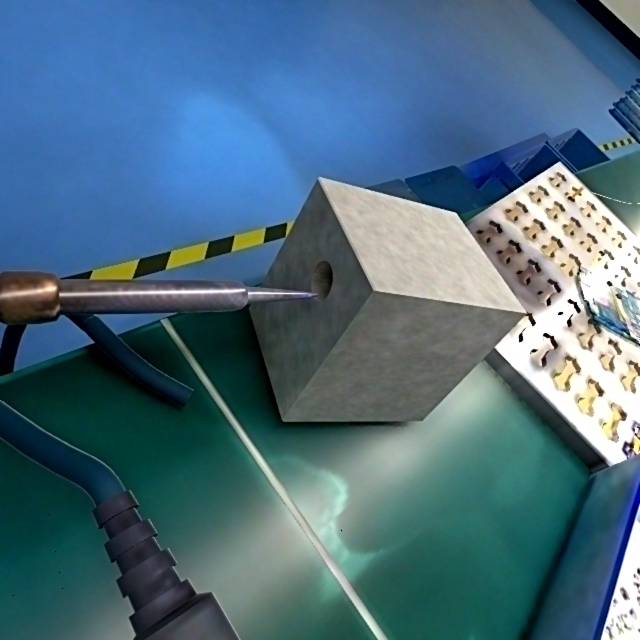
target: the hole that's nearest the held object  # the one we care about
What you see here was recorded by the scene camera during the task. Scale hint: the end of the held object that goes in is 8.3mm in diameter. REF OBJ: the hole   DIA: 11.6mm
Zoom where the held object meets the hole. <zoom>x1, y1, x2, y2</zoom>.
<zoom>240, 230, 360, 350</zoom>
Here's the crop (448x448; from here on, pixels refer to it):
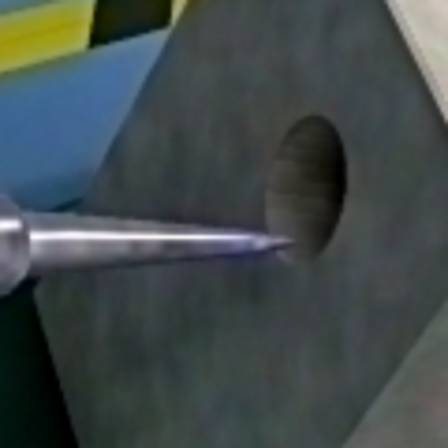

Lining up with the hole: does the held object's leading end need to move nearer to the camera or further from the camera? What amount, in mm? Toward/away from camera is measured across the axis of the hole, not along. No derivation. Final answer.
3 mm further

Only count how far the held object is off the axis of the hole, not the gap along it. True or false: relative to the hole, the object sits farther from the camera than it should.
False

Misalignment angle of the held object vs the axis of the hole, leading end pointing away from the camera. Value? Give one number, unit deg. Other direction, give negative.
-8

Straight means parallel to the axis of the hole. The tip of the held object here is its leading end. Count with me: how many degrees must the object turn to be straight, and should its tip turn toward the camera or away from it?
8 degrees, away from the camera.

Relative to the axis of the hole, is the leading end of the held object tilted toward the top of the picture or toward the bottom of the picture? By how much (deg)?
8° up

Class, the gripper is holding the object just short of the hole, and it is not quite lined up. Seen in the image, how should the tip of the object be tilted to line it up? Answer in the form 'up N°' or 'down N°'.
down 8°

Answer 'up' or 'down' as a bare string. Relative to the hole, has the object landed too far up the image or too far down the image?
down

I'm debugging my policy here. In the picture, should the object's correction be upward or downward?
Upward
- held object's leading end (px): (292, 242)
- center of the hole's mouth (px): (304, 190)
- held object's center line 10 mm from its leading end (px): (166, 243)
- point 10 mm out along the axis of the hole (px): (190, 173)
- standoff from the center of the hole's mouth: 2 mm
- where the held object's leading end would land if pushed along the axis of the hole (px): (314, 245)
